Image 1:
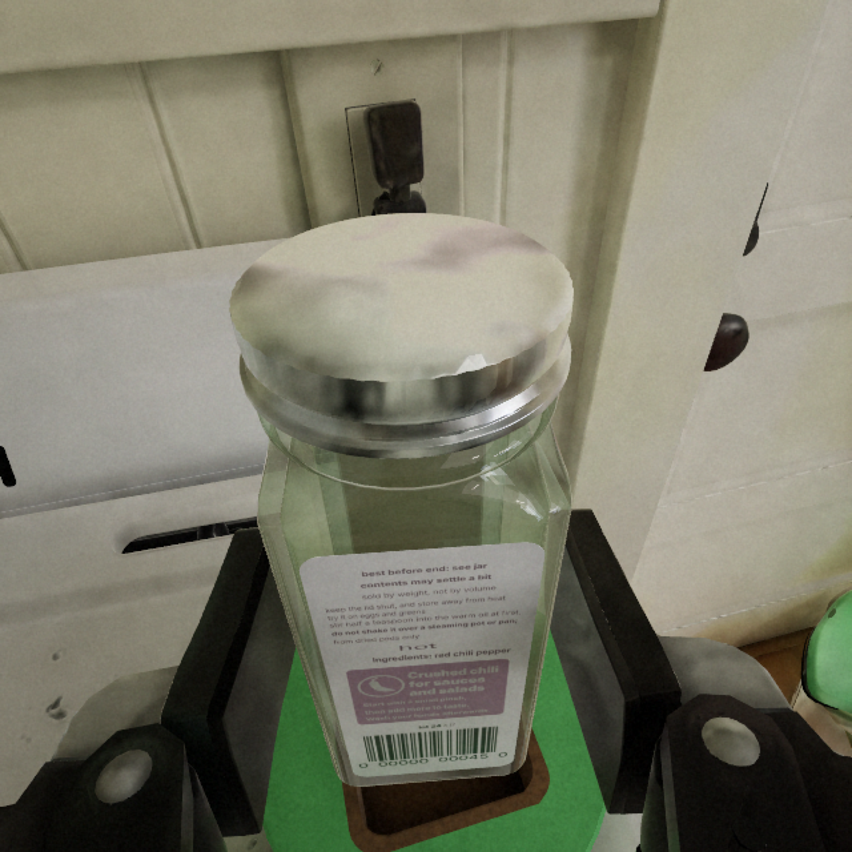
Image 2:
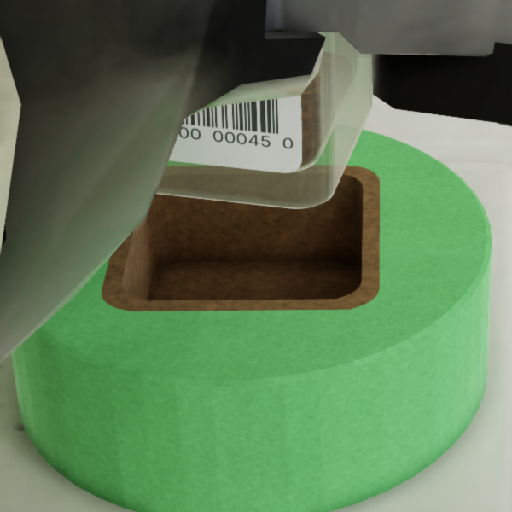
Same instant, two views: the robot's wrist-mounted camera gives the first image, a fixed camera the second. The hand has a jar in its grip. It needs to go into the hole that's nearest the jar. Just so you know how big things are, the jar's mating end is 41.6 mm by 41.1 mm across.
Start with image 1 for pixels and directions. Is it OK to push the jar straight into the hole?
Not yet. Turn the jar 11° anticlockwise, as seen from its back end. Then push it straight in.
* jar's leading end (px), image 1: (426,690)
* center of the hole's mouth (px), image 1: (430,722)
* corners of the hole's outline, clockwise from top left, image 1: (336,667), (482,628), (540,786), (365,842)
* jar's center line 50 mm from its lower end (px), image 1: (418,557)
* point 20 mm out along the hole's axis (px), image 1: (427,686)
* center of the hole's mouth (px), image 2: (247,233)
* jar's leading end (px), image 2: (240,148)
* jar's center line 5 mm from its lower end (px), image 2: (239,123)
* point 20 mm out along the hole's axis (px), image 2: (242,138)
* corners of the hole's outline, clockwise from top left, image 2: (146,174), (363,173), (361,298), (117,300)
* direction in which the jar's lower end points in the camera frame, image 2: [-0.02, 0.87, 0.50]
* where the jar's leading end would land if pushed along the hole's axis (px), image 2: (245,232)
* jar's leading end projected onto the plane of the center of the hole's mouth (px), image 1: (429,722)
